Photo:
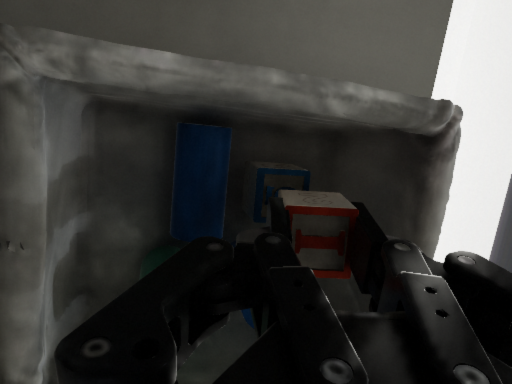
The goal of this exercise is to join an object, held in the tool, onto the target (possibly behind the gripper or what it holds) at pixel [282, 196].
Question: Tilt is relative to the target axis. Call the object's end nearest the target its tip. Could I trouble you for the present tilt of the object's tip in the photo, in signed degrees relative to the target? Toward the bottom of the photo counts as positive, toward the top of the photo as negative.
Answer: -2°

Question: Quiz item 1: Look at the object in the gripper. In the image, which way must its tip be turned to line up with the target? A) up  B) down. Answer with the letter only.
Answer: B

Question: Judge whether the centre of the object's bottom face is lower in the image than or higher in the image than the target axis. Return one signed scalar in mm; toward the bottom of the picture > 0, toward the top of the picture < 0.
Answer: 6.9

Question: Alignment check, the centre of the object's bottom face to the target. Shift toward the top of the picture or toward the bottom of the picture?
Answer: up

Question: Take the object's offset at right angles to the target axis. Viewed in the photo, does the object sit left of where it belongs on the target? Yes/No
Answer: No

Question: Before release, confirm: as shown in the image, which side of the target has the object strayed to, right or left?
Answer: Right

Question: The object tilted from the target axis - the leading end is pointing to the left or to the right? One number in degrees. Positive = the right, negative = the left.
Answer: 12

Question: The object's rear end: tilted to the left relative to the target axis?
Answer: yes

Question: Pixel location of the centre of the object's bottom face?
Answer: (306, 221)

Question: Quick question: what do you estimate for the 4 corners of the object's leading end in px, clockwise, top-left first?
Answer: (278, 189), (340, 192), (334, 252), (273, 249)

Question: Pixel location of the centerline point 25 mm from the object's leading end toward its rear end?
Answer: (316, 239)

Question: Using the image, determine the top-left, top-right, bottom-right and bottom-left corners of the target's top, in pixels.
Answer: (257, 167), (311, 170), (305, 224), (252, 222)

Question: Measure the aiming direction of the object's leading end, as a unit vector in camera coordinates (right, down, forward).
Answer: [-0.03, -0.22, 0.97]

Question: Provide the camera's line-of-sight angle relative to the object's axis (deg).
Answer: 19 deg

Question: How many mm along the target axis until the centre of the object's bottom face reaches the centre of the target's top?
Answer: 26.5 mm

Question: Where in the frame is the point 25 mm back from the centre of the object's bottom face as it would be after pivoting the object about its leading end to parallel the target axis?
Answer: (328, 237)

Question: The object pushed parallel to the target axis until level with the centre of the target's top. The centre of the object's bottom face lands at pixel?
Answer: (288, 208)

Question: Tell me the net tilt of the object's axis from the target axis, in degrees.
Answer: 12 deg
